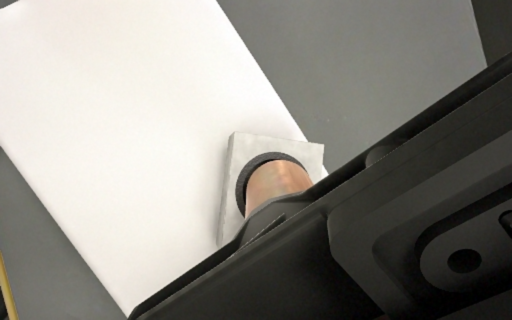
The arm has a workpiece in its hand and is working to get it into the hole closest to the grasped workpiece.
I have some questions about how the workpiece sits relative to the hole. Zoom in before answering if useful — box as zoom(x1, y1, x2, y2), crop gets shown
zoom(210, 120, 350, 260)
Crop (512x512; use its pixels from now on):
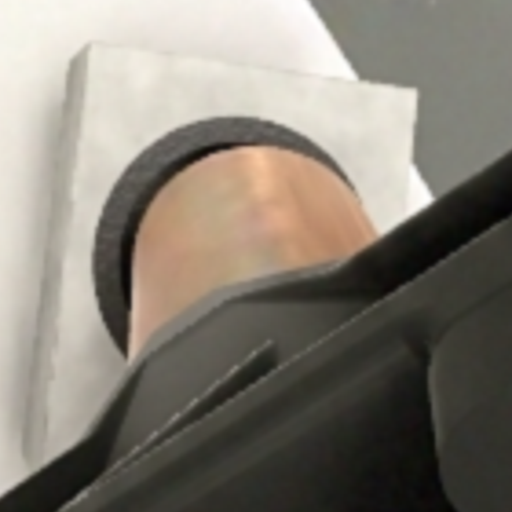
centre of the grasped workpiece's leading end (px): (254, 262)
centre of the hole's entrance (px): (237, 261)
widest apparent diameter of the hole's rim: 241 px
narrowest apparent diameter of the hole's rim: 229 px
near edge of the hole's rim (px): (121, 241)
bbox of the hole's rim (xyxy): [119, 142, 349, 382]
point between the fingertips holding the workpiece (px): (310, 436)
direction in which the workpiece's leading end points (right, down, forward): [-0.01, -0.27, 0.96]
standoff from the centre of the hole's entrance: 10.5 mm
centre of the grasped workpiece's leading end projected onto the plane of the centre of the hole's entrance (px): (237, 259)

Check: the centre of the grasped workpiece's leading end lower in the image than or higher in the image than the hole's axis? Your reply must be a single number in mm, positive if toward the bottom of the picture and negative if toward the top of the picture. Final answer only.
-0.5

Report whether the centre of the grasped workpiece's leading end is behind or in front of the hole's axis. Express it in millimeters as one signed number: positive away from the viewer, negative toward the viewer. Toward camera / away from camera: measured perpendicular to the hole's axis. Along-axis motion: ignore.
0.1

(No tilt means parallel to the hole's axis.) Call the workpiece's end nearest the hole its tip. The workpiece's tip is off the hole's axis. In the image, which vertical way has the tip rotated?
Up

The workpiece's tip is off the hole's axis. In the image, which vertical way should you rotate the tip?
Down
